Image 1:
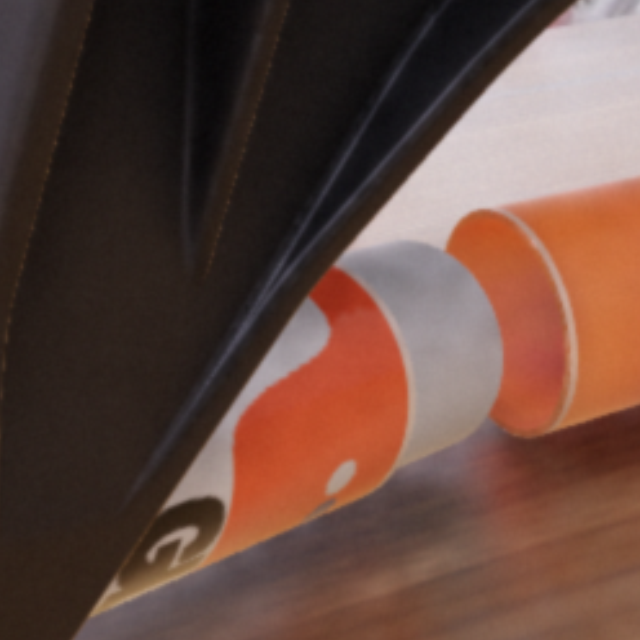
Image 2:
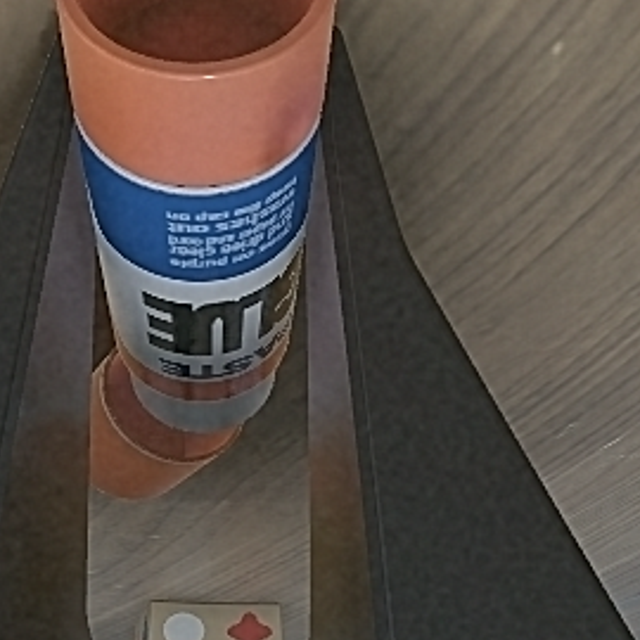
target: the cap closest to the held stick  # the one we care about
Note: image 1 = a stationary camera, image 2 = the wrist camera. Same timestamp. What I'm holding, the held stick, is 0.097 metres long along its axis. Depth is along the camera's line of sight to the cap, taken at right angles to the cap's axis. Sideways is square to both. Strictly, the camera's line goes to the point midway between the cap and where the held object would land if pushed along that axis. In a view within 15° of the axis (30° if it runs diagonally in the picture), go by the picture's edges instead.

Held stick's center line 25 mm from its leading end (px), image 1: [269, 393]
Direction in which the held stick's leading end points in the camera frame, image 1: [0.60, -0.18, 0.78]

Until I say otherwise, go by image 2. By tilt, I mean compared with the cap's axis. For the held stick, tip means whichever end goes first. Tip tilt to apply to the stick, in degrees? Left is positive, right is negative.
+16°

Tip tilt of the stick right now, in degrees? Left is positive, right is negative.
-16°
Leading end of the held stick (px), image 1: [414, 344]
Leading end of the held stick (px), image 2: [202, 368]
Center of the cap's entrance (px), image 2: [175, 393]
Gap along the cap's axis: 11.7 mm
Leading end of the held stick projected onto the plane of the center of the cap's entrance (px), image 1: [500, 322]
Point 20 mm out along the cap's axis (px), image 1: [350, 364]

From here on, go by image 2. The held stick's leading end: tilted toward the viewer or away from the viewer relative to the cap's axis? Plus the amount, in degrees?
Away, 19°

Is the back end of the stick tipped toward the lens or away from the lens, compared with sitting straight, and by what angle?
Toward the lens, 19°
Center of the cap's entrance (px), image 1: [500, 324]
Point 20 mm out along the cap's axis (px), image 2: [224, 347]
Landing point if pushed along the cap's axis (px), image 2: [175, 394]
